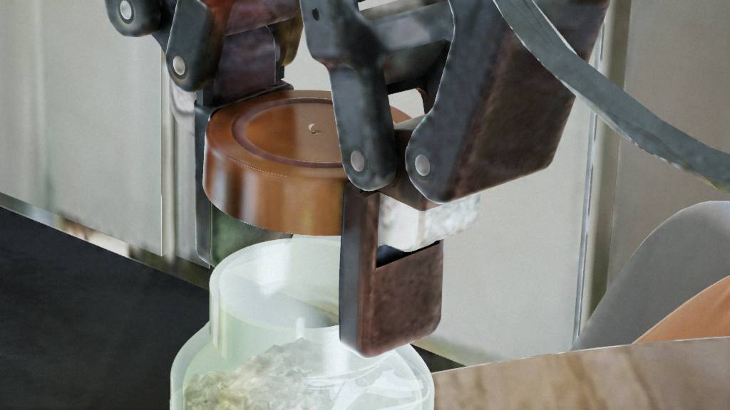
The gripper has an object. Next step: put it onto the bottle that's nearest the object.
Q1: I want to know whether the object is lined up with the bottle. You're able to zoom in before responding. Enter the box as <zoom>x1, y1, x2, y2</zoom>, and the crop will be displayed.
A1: <zoom>160, 30, 530, 400</zoom>
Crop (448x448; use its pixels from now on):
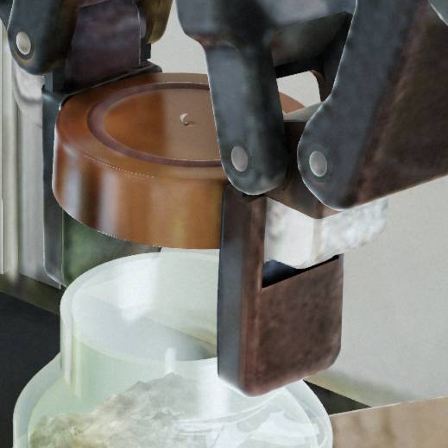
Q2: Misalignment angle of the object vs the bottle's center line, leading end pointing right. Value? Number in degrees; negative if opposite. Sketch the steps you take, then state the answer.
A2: Leading end at [186, 190]
10 mm back along its center line: [189, 135]
If it were straight, that would be at [187, 137]
The difference has a component of 2.0 px right
At about 6.08 px/mm, that's 2.0 / 6.08 = 0.3 mm
Its tail end leans asin(0.3 / 10) = 2° that way, so its leading end points left
Answer: -2
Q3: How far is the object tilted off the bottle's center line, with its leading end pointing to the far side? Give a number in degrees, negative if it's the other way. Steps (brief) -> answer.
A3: Leading end at [186, 190]
10 mm back along its center line: [189, 135]
If it were straight, that would be at [187, 137]
The difference has a component of 1.7 px to the far side
At about 2.8 px/mm, that's 1.7 / 2.8 = 0.6 mm
Its tail end leans asin(0.6 / 10) = 3° that way, so its leading end points to the near side
Answer: -3
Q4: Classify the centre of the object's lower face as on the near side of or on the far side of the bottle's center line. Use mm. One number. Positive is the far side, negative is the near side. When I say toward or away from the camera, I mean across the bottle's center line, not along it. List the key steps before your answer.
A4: Leading end at [186, 190], bottle at [174, 307]
Gap along the axis ≈ 20.6 mm
Pushed straight on, it lands at [184, 297]
Its miss has a component of 10.1 px to the far side
Scale that way ≈ 2.99 px/mm
Offset = 10.1 / 2.99 = 3.4 mm
Answer: 3.4
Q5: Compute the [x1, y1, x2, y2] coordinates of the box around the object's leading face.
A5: [52, 135, 320, 250]
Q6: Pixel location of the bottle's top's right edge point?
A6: [290, 310]
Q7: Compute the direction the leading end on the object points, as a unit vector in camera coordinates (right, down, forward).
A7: [-0.06, 0.90, 0.42]
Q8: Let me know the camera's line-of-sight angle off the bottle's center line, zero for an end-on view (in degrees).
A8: 60°
